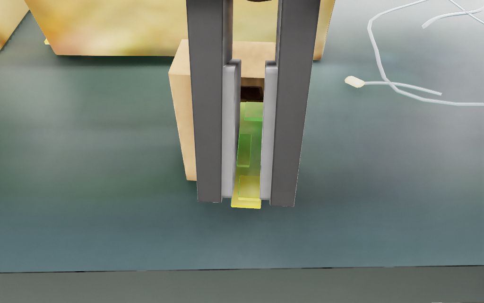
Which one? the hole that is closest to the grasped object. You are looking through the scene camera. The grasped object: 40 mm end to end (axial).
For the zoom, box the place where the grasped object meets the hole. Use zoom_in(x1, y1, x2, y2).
zoom_in(200, 60, 320, 180)
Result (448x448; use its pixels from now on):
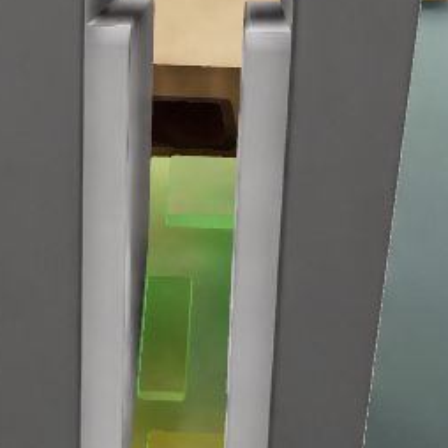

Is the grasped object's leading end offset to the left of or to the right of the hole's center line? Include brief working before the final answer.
Leading end at (196, 156), hole at (171, 122)
Gap along the axis ≈ 1.5 mm
Pushed straight in, it lands at (197, 146)
Its miss has a component of 28.1 px right
Scale that way ≈ 10.54 px/mm
Offset = 28.1 / 10.54 = 2.7 mm
Final answer: right

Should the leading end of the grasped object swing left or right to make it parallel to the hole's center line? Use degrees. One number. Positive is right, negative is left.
1

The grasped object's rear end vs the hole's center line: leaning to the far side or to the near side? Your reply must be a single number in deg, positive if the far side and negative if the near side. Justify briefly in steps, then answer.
If it were straight, the grasped object would be seen about 37° from end-on
It's seen about 49° from end-on
Its rear end leans 49 - 37 = 12° to the far side, so its leading end points to the near side
Final answer: 12

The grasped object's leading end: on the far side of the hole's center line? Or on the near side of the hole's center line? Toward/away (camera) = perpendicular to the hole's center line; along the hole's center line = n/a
far side

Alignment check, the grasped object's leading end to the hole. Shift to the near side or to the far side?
near side
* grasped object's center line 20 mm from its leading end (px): (185, 332)
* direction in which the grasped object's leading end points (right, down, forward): [0.07, -0.83, 0.55]
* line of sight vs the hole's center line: 36 deg
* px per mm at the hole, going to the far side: 8.8
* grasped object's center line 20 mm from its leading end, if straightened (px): (183, 301)
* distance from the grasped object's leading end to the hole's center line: 3.7 mm
